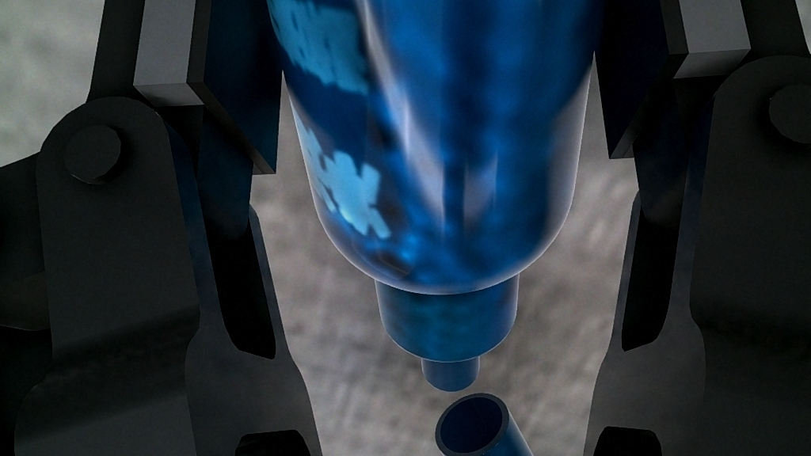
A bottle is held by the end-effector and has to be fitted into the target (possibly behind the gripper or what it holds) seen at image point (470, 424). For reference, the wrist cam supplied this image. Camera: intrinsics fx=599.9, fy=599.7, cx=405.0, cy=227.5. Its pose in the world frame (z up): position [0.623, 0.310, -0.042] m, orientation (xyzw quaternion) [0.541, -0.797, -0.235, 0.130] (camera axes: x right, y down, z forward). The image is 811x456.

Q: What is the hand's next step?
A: Tilt the bottle's rear end 15° left and 19° farther from the camera, pivoting on its leading end. Move the bottle 2 mm left and 1 mm closer to the camera. Then push it straight in.

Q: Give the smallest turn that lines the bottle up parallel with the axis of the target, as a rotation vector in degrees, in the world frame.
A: [-1, 12, 21]

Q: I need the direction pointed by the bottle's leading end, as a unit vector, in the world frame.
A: [-0.93, 0.31, -0.20]

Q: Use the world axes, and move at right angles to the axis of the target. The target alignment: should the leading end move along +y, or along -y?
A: +y

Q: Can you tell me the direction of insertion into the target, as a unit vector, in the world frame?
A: [-1.00, -0.05, 0.00]
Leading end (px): (450, 368)
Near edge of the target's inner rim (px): (484, 446)
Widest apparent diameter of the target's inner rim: 67 px
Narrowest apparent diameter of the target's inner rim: 50 px
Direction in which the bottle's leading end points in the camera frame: [0.08, 0.74, 0.67]
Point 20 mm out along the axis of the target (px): (435, 363)
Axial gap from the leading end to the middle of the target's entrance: 16 mm
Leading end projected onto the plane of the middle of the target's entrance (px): (477, 415)
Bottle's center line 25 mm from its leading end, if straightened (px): (401, 283)
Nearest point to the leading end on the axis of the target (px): (443, 377)
